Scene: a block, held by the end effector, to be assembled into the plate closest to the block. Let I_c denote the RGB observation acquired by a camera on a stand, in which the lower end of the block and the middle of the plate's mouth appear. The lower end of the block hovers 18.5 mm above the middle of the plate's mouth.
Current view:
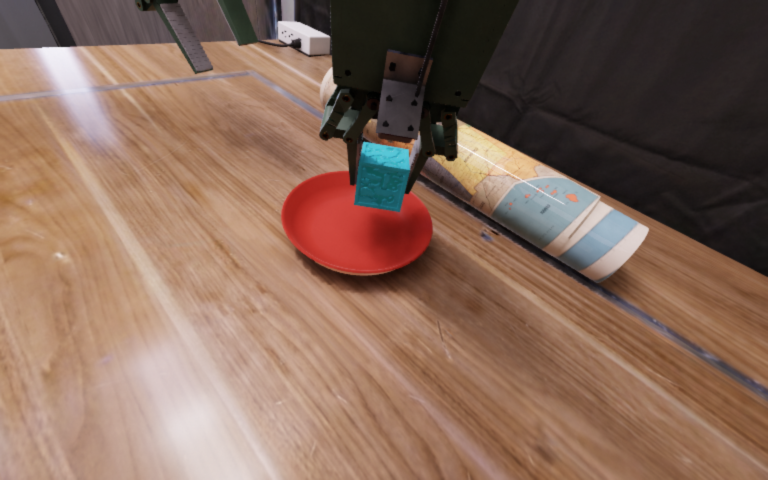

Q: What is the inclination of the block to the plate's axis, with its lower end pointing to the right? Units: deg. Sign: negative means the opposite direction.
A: 0.8

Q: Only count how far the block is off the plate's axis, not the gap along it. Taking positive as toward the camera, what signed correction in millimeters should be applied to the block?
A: +13 mm

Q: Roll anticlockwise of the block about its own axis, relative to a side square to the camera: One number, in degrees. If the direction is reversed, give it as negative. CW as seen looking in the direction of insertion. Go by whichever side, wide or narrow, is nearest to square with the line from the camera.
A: 2.5

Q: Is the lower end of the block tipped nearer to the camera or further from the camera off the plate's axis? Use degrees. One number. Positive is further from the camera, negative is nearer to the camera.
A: -5.3

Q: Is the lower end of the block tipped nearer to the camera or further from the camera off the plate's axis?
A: nearer
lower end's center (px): (378, 196)
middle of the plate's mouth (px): (360, 213)
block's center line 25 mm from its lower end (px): (381, 176)
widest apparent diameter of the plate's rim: 148 px
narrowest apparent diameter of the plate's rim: 97 px
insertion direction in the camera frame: [-0.17, 0.69, 0.70]
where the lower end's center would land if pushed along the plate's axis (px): (375, 208)
